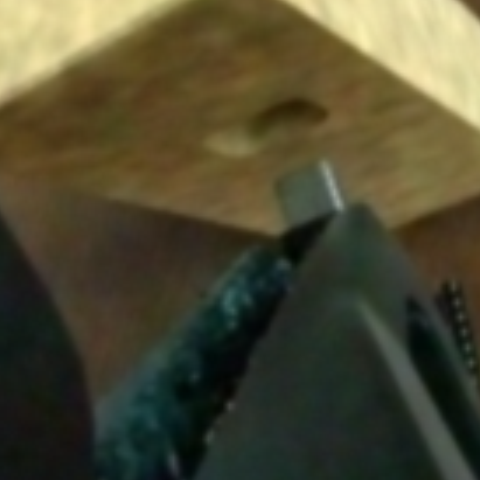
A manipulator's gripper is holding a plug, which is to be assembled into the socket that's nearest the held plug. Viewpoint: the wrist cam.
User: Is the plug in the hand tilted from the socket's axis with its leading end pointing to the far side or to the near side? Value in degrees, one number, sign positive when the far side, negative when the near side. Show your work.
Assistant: If it were straight, the plug would be seen about 71° from end-on
It's seen about 69° from end-on
Its tail end leans 71 - 69 = 2° to the near side, so its leading end points to the far side
Answer: 2
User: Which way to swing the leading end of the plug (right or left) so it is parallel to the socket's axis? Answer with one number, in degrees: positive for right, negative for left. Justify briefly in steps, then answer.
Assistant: Leading end at (300, 172)
10 mm back along its center line: (326, 241)
If it were straight, that would be at (320, 244)
The difference has a component of 6.5 px right
At about 7.87 px/mm, that's 6.5 / 7.87 = 0.8 mm
Its tail end leans asin(0.8 / 10) = 5° that way, so its leading end points left
Answer: 5
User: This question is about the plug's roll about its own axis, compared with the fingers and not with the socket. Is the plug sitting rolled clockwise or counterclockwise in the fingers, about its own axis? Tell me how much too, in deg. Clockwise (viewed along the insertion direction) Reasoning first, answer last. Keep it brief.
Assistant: Across its leading end, its midline runs from (272, 184) to (329, 159)
Square in the fingers, that would run from (275, 186) to (327, 157)
So it's rolled about 15° clockwise
Answer: Clockwise, 15°
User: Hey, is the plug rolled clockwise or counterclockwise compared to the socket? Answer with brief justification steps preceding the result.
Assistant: Across its leading end, its midline runs from (272, 184) to (329, 159)
Matched to the socket, that would run from (275, 186) to (326, 157)
So it's rolled about 16° clockwise
Answer: Clockwise
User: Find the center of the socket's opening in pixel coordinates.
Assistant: (266, 129)
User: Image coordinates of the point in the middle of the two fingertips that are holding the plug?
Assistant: (327, 268)
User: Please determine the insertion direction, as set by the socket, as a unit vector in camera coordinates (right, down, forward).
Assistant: [-0.24, -0.94, 0.25]
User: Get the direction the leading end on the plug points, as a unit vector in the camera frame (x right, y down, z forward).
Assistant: [-0.32, -0.90, 0.30]
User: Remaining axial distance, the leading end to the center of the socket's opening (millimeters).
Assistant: 7.2 mm
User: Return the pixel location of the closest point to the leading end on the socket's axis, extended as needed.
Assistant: (279, 179)
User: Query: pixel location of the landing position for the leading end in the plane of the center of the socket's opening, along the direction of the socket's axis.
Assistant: (287, 122)
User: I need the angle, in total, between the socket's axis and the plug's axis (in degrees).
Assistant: 6°
